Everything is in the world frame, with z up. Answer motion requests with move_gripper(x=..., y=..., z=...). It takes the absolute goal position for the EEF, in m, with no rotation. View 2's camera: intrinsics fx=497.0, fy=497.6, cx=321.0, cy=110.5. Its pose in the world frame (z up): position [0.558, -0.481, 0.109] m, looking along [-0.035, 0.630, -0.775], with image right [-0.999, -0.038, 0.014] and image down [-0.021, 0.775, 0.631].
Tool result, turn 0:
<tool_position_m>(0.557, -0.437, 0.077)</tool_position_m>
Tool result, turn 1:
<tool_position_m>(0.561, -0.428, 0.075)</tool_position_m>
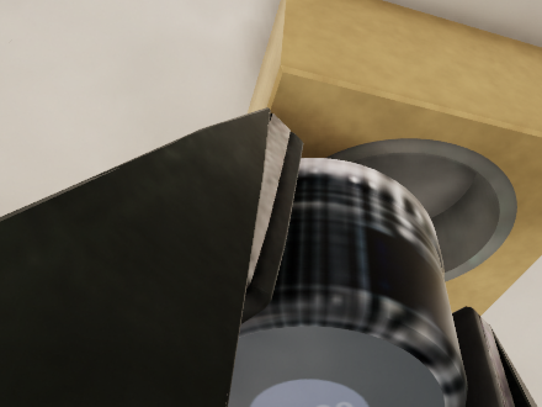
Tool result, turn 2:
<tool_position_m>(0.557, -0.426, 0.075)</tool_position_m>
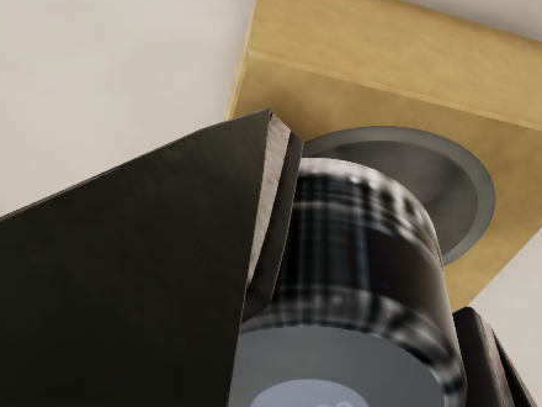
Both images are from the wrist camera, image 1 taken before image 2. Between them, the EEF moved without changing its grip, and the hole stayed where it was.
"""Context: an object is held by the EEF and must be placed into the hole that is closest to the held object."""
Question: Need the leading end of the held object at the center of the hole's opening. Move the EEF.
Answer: move_gripper(x=0.548, y=-0.420, z=0.063)
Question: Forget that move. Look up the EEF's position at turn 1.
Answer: (0.561, -0.428, 0.075)
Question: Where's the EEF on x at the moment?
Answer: 0.557 m
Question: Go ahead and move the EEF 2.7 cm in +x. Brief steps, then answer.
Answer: Now at (0.557, -0.426, 0.075)
Move by (0.027, 0.000, 0.000)
x: 0.557 + 0.027 = 0.584
y: -0.426 + 0.000 = -0.426
z: 0.075 + 0.000 = 0.075
Final answer: move_gripper(x=0.584, y=-0.426, z=0.075)
